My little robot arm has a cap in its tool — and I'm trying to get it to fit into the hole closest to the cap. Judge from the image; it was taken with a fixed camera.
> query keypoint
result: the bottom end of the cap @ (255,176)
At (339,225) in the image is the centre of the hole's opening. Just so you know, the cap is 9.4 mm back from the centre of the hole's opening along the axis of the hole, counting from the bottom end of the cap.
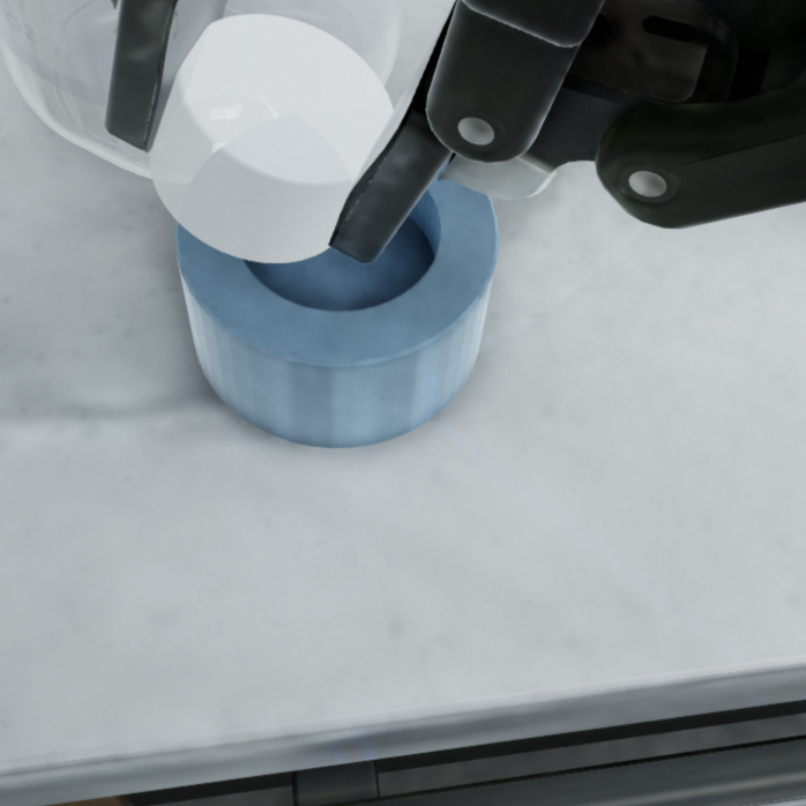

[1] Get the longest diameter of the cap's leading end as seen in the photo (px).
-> 213 px
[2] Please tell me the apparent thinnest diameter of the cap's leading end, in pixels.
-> 155 px
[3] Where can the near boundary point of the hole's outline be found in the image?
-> (345,311)
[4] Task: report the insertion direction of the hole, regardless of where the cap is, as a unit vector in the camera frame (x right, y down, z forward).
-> [-0.09, 0.55, 0.83]
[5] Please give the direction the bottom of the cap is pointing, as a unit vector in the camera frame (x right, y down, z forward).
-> [-0.41, 0.53, 0.75]
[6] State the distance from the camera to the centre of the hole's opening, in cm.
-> 17.3 cm
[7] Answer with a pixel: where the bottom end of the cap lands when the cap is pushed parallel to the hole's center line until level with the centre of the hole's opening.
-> (259,217)
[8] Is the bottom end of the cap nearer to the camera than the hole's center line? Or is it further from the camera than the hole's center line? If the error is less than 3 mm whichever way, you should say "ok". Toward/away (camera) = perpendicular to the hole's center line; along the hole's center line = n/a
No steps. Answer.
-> ok
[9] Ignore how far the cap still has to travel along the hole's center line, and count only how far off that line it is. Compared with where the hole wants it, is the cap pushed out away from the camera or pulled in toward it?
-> Pushed out
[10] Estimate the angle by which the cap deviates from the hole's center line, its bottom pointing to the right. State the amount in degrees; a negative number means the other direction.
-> -19
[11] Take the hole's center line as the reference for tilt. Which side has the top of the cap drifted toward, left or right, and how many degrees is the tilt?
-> Right, 19°
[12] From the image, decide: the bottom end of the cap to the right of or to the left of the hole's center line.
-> left
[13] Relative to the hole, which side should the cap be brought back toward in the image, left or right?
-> Right
